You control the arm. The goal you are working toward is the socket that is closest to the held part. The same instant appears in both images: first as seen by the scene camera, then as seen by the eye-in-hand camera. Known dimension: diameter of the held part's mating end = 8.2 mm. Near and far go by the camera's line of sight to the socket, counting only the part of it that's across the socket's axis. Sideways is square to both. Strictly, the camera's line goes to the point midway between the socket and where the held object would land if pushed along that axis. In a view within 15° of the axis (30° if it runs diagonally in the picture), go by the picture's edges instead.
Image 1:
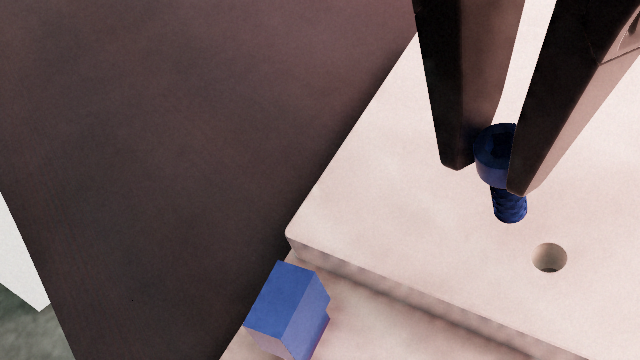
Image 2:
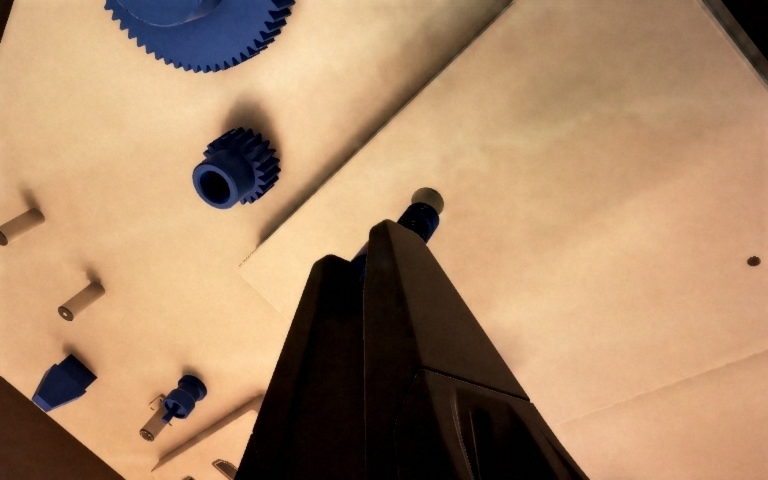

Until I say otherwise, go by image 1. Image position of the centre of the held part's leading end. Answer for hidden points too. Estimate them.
[510, 210]

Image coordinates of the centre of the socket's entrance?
[548, 257]

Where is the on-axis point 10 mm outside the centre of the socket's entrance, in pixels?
[548, 237]

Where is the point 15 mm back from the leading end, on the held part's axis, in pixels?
[507, 177]

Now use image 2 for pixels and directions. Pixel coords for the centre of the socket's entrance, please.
[427, 202]

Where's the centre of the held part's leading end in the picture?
[422, 217]

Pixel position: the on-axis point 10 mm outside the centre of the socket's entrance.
[416, 220]

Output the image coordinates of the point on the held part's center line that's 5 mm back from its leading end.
[415, 227]

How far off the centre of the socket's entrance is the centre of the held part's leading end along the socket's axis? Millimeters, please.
20.7 mm

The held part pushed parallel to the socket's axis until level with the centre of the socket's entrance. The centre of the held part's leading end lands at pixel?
[445, 179]

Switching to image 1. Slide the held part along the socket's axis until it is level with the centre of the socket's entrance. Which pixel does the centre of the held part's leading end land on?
[514, 252]

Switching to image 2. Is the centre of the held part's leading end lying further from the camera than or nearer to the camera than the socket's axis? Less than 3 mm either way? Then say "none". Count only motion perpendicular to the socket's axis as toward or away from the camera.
nearer

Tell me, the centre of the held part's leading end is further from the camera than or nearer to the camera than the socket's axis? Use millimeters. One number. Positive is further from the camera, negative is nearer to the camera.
-9.0

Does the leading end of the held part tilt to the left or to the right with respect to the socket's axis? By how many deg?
3.0 deg right

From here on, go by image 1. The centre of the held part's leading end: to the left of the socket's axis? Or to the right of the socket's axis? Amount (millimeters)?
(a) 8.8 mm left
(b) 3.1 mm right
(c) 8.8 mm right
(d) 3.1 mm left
a

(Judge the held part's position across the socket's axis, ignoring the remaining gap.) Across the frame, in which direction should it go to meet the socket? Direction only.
right
